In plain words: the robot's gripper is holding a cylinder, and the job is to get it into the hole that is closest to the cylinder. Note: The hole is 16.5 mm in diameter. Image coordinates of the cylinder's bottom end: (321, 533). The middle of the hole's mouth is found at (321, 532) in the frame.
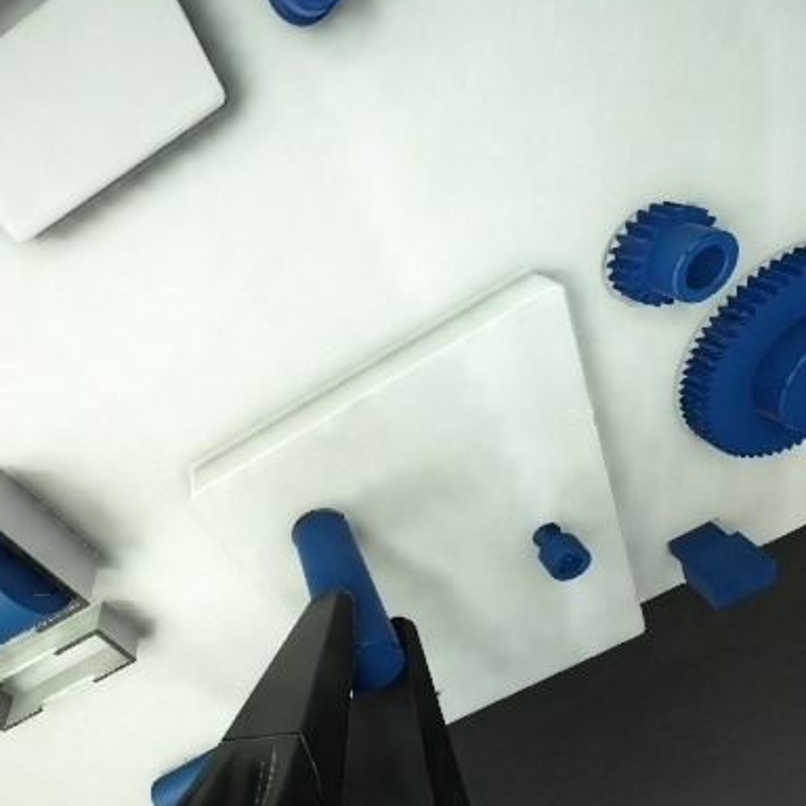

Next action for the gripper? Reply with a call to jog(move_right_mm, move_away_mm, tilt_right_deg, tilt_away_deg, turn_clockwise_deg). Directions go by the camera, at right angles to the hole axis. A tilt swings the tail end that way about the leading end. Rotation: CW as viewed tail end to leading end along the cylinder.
jog(-0.1, 0.1, -2, 1, 0)
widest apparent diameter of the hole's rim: 59 px
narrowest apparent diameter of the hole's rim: 45 px
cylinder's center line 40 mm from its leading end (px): (358, 637)
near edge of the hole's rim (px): (314, 509)
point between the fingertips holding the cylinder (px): (356, 606)
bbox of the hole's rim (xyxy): [292, 508, 349, 555]
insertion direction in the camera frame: [-0.17, -0.57, 0.80]
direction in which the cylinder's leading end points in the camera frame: [-0.20, -0.55, 0.81]
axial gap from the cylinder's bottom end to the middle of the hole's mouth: 1 mm
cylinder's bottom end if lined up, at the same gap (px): (321, 534)
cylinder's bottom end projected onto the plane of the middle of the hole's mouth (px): (321, 532)
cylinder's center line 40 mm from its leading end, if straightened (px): (353, 639)
